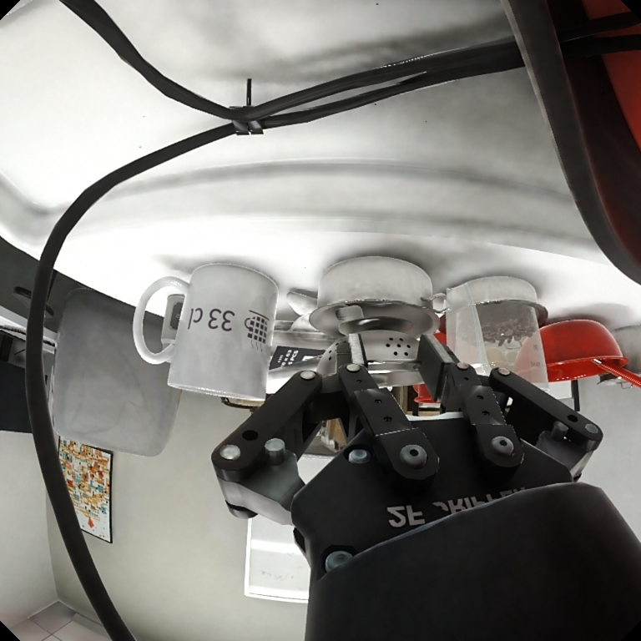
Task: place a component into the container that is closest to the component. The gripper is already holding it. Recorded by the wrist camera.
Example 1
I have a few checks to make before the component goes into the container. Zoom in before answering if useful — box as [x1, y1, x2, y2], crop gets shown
[250, 200, 490, 440]
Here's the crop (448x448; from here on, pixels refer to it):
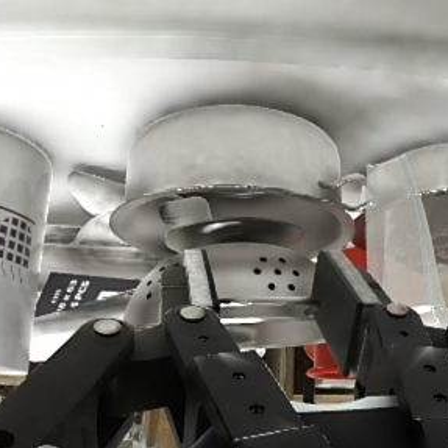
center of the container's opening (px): (232, 234)
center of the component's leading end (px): (234, 238)
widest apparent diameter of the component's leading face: 138 px
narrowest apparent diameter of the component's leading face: 38 px
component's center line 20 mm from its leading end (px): (235, 287)
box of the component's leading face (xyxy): [165, 216, 303, 255]
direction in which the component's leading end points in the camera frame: [0.02, -0.96, 0.30]
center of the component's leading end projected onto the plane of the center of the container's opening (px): (234, 233)
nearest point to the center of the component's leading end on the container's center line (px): (232, 239)
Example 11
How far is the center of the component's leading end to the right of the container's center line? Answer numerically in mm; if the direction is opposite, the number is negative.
0.8
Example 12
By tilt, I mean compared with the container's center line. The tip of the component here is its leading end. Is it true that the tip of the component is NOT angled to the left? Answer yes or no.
no
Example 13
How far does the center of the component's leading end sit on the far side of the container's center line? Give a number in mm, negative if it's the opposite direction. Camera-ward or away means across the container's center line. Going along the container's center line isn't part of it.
-1.4
